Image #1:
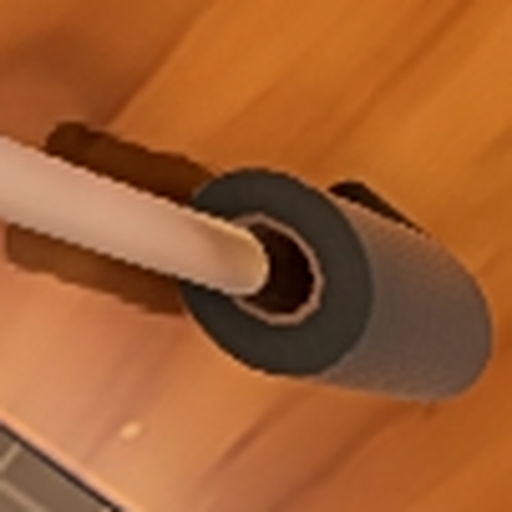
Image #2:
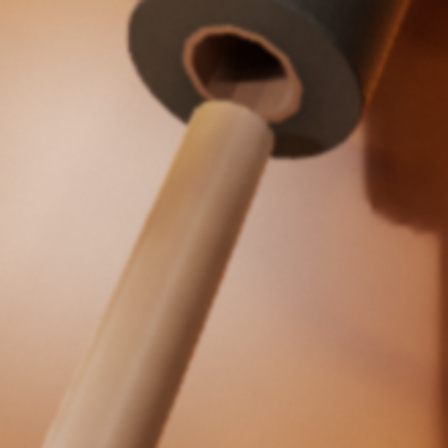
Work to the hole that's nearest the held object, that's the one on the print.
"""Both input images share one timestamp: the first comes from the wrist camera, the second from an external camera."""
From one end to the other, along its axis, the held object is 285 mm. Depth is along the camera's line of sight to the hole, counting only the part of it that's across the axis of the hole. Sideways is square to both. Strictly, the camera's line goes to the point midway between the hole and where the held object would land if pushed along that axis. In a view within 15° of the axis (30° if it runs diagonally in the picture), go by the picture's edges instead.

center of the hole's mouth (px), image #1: (266, 267)
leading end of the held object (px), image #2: (235, 125)
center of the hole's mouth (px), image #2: (242, 75)
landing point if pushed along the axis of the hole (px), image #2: (253, 89)
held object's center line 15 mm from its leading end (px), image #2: (178, 256)
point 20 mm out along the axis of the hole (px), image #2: (159, 237)
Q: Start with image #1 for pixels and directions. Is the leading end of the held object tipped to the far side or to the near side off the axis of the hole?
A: near side
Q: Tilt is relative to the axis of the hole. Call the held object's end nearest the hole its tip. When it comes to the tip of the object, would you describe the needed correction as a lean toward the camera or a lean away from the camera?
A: Away
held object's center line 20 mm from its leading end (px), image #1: (161, 235)
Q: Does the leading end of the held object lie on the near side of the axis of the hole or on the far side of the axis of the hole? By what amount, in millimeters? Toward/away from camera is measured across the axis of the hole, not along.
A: 2.1 mm to the far side
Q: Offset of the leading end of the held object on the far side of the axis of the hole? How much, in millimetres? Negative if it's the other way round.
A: +2.1
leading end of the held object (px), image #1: (235, 259)
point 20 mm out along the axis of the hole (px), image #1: (204, 248)
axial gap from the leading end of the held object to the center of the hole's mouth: 4.8 mm
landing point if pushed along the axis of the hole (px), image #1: (250, 264)
